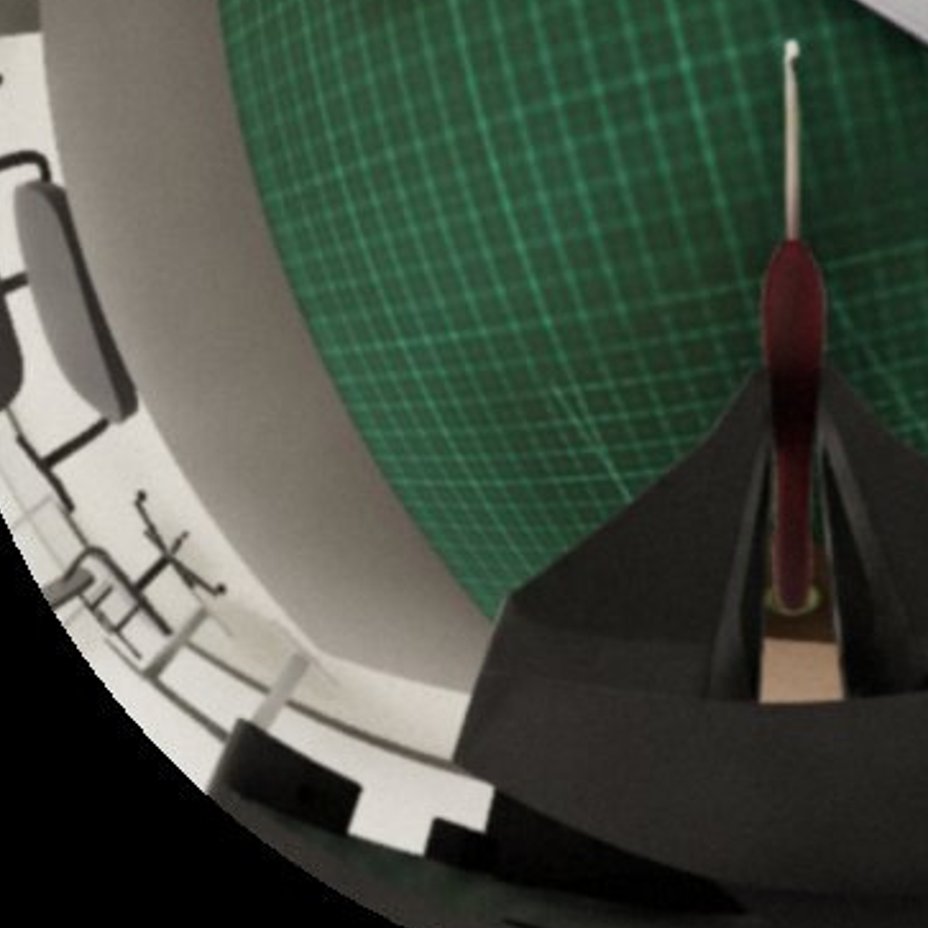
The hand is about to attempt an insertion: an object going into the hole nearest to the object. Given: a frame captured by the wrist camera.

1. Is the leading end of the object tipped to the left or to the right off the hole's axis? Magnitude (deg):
0 degrees
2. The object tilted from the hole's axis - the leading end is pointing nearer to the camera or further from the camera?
Nearer
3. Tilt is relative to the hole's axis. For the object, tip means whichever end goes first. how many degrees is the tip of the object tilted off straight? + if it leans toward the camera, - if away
+3°
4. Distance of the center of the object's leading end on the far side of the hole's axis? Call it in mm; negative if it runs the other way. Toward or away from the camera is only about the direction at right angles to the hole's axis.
-5
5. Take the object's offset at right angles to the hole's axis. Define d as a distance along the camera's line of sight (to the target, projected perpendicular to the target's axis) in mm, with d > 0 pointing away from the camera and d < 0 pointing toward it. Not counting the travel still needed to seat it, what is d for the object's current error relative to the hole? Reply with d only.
-5
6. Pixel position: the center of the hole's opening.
(792,597)
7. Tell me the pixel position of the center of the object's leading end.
(792,607)
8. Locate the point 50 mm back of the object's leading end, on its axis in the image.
(793,464)
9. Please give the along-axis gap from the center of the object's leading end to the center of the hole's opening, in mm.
3 mm
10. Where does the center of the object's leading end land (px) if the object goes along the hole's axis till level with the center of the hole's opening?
(792,613)
